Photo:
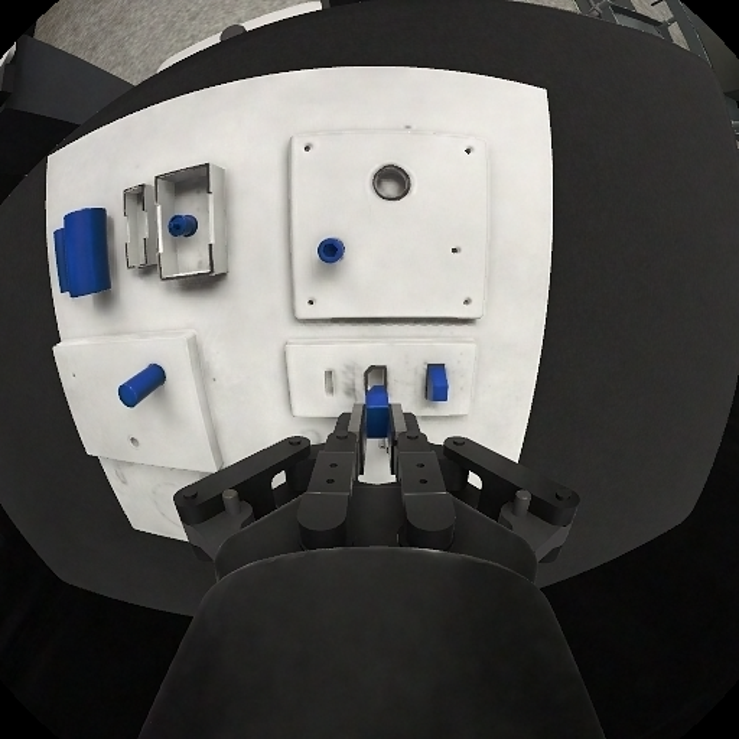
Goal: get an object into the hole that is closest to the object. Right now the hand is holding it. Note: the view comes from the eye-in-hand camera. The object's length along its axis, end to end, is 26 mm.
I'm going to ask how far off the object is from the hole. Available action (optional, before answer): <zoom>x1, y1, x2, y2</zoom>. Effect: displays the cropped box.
<zoom>320, 310, 470, 460</zoom>
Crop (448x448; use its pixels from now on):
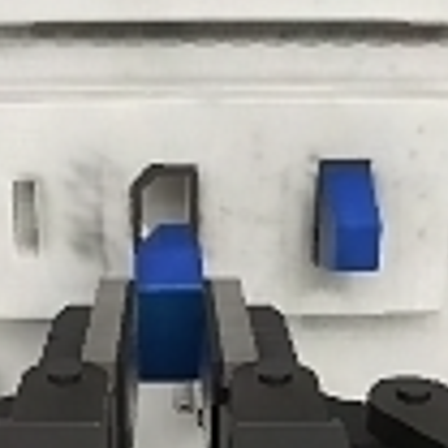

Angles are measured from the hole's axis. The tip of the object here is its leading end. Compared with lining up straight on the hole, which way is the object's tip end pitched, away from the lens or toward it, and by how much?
Toward the lens, 5°

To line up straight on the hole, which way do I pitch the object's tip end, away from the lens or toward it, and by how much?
Away from the lens, 5°

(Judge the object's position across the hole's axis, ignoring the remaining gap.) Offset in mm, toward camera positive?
-5.4 mm

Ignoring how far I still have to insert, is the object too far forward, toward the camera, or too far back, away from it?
It's too far back.

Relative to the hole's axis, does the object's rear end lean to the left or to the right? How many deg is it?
1° right

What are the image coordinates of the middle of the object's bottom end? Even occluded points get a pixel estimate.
[166, 262]

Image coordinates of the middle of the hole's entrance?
[164, 217]

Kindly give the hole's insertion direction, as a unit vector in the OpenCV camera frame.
[0.00, -0.36, 0.93]

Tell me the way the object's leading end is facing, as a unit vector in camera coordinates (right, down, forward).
[-0.01, -0.44, 0.90]

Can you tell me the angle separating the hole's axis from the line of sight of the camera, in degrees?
23

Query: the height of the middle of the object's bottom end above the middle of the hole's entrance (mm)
9.9

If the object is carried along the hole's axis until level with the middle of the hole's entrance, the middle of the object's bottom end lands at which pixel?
[165, 241]
